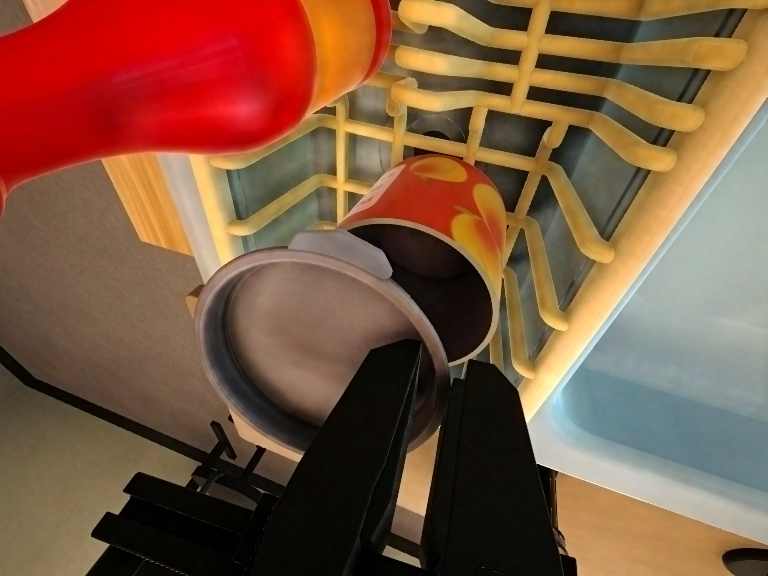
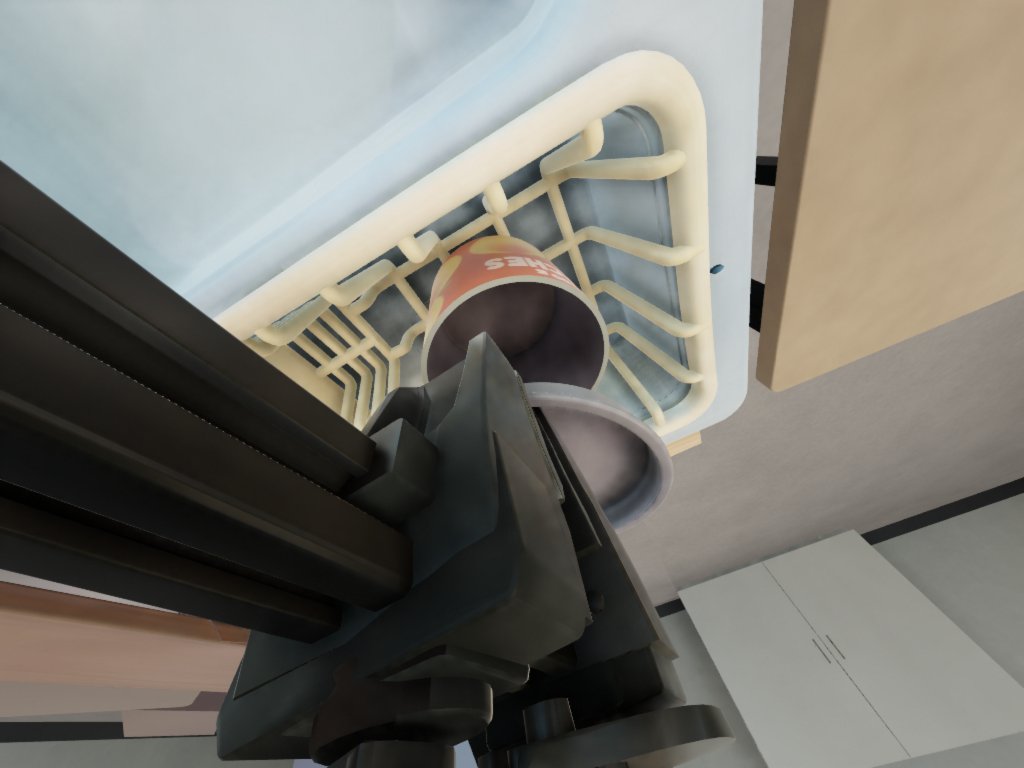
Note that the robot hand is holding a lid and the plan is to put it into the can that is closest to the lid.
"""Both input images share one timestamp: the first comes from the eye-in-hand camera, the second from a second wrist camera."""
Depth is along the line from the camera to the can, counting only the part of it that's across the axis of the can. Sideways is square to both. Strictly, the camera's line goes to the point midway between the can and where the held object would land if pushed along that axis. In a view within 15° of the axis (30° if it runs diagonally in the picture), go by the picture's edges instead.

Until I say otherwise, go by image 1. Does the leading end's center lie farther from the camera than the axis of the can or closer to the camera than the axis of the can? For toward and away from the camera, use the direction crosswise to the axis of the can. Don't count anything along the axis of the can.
closer
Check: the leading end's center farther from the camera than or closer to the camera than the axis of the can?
closer
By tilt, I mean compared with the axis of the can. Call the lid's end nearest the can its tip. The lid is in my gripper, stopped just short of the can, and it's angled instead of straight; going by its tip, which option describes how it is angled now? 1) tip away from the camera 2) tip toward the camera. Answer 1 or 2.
1
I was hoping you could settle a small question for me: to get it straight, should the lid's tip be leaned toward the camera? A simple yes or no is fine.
Yes
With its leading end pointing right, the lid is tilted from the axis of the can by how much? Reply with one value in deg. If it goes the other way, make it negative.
-1
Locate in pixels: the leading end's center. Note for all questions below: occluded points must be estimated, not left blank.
(326, 353)
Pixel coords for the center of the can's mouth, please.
(397, 304)
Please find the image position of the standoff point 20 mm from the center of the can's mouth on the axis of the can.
(377, 349)
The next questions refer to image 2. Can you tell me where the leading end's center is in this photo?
(540, 462)
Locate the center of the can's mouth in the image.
(518, 370)
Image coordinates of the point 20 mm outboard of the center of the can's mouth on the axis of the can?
(531, 409)
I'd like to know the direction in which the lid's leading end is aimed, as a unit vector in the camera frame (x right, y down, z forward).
[0.07, -0.63, 0.77]
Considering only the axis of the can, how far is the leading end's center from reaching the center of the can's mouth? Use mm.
29.5 mm
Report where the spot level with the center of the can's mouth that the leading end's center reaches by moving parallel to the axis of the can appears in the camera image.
(521, 397)
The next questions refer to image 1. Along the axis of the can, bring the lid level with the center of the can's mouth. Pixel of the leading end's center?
(366, 285)
